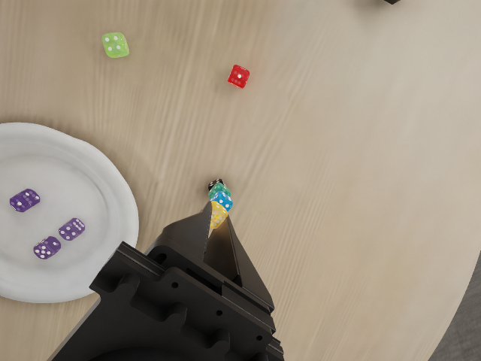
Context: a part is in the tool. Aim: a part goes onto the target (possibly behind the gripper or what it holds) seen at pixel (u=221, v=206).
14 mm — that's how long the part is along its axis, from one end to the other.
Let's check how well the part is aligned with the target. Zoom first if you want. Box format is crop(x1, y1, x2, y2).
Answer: crop(170, 150, 270, 250)
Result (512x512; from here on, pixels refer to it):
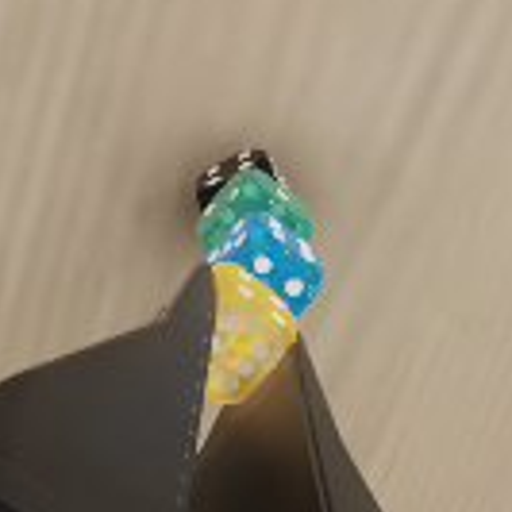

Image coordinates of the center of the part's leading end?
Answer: [228, 313]

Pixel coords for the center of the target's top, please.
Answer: [265, 290]

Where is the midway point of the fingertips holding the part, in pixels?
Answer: [228, 333]

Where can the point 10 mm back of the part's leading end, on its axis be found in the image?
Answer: [227, 341]

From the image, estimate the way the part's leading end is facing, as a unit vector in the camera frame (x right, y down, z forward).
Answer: [-0.09, -0.27, 0.96]

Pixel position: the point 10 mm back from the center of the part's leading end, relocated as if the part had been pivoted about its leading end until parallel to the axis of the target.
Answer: [231, 342]

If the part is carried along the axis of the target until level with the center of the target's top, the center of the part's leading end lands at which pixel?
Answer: [225, 292]

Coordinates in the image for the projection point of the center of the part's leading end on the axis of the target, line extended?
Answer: [269, 311]

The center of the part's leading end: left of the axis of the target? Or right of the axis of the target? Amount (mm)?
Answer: 6 mm left

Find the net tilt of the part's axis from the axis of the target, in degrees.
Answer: 3

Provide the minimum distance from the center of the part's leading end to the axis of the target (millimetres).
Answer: 6
